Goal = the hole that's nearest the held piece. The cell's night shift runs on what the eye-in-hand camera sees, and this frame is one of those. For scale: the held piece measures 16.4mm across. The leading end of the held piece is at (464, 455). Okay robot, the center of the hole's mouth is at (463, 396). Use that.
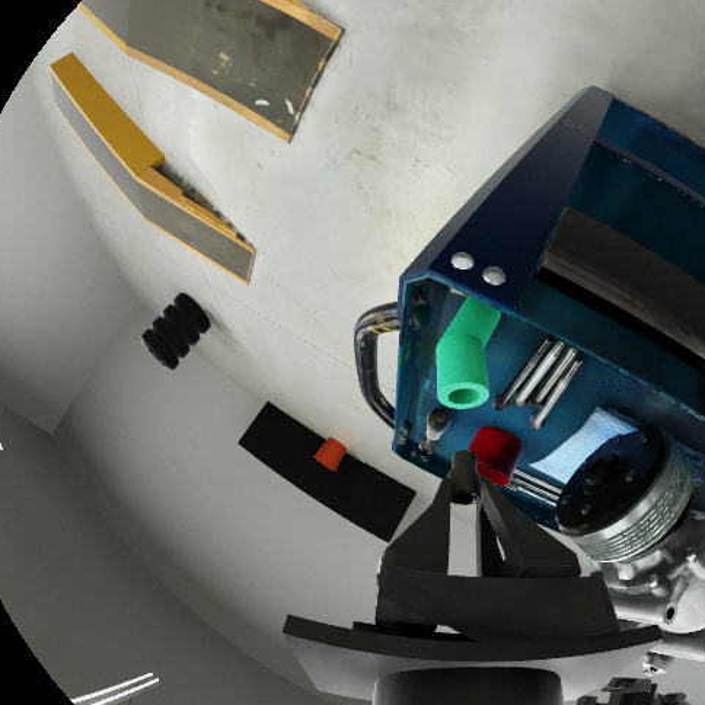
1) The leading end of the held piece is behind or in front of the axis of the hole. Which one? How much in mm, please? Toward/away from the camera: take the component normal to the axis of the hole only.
2.5 mm behind

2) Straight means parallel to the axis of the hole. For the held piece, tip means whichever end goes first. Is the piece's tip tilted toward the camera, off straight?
No.

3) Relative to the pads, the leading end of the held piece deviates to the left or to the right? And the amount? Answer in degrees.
1° left

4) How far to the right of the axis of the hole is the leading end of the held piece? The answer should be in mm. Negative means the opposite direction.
-1.7

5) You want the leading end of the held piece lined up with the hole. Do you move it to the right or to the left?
right

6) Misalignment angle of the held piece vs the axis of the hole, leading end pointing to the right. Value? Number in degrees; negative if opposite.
5

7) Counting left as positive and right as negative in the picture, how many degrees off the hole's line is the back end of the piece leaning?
5°

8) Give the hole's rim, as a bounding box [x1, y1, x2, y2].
[447, 388, 479, 404]

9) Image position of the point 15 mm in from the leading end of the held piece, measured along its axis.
(464, 480)

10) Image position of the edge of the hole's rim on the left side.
(447, 397)

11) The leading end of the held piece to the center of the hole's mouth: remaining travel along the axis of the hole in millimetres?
34.0 mm

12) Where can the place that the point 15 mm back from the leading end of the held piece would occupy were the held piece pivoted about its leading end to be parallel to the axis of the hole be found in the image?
(466, 483)

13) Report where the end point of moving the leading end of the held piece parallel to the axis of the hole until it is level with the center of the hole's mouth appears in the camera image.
(460, 399)

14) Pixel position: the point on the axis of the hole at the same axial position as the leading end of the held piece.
(468, 453)
